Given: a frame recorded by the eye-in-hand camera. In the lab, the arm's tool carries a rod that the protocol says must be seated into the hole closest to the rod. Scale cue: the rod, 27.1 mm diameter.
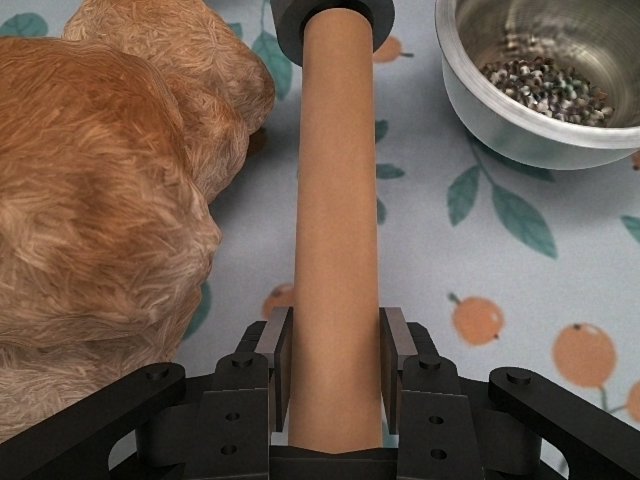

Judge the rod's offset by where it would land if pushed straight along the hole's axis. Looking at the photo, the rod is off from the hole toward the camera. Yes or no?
Yes

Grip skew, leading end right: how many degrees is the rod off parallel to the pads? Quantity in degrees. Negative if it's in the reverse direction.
0

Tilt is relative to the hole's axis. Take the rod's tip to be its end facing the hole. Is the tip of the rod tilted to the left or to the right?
The tip is tilted to the right.

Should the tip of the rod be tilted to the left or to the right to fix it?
The tip should be tilted to the left.

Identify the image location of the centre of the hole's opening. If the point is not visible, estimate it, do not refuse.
(336,29)

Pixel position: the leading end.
(338,33)

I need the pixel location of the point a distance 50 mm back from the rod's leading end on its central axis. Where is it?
(337,141)

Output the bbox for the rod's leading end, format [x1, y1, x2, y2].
[304, 5, 372, 57]

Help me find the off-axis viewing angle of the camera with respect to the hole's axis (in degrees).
46 deg

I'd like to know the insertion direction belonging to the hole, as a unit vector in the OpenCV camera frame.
[-0.18, -0.91, 0.36]

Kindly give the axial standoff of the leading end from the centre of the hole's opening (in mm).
4.6 mm

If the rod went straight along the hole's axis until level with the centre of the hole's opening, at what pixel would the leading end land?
(335,24)
